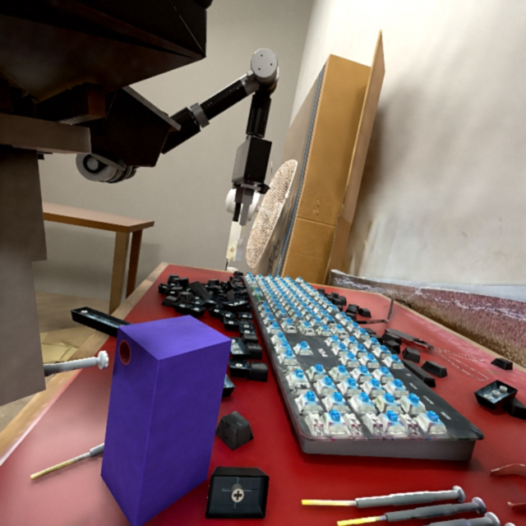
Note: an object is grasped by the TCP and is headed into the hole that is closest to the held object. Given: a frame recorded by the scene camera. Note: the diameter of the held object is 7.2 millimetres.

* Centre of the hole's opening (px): (124, 352)
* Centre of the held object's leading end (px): (105, 359)
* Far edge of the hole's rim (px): (119, 353)
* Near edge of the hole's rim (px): (129, 351)
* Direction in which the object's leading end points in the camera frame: [0.66, 0.05, 0.75]
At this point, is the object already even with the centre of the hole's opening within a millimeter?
No
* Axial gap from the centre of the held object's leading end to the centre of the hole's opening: 7 mm
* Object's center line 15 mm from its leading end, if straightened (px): (64, 369)
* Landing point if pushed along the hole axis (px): (121, 355)
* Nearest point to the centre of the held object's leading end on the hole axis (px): (108, 355)
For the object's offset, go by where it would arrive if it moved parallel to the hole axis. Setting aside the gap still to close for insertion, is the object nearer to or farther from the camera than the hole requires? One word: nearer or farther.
farther
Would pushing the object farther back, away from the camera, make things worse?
Yes
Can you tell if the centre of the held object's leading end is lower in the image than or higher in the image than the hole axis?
Lower
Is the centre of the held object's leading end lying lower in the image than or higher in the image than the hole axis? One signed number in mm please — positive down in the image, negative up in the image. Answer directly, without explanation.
1
